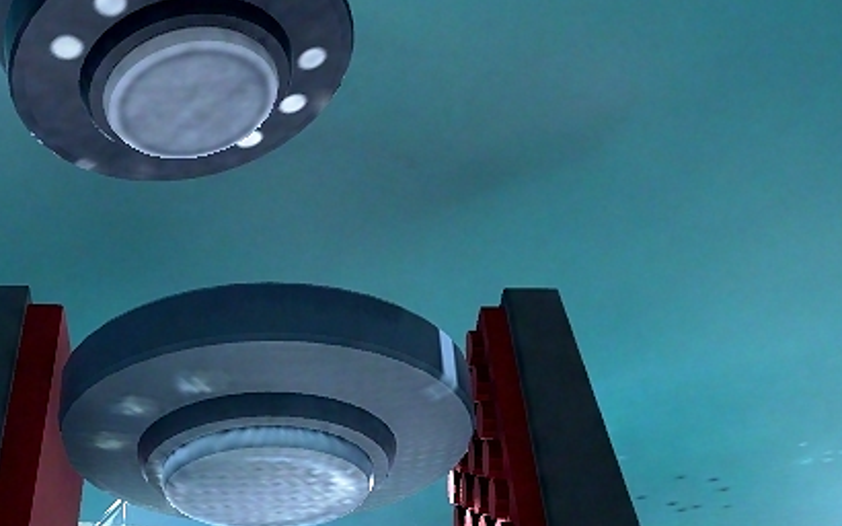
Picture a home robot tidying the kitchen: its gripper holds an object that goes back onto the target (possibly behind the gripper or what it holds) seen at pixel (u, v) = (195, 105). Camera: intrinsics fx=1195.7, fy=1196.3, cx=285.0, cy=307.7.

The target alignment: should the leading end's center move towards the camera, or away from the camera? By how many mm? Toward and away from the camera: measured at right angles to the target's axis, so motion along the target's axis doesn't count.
1.9 mm towards
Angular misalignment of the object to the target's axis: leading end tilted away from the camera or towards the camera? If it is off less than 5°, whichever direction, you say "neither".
neither
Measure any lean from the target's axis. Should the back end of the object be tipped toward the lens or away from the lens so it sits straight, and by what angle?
Away from the lens, 2°
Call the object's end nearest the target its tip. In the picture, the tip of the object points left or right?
right
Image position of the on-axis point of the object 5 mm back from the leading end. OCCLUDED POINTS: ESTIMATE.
(266, 443)
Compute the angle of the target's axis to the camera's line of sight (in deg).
49
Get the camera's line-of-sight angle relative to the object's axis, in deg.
62
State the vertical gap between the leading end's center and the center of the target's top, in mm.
32.8
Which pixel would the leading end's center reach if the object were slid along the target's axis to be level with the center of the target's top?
(198, 117)
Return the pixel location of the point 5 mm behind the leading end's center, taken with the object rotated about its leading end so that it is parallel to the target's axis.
(278, 442)
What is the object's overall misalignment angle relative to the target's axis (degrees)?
11
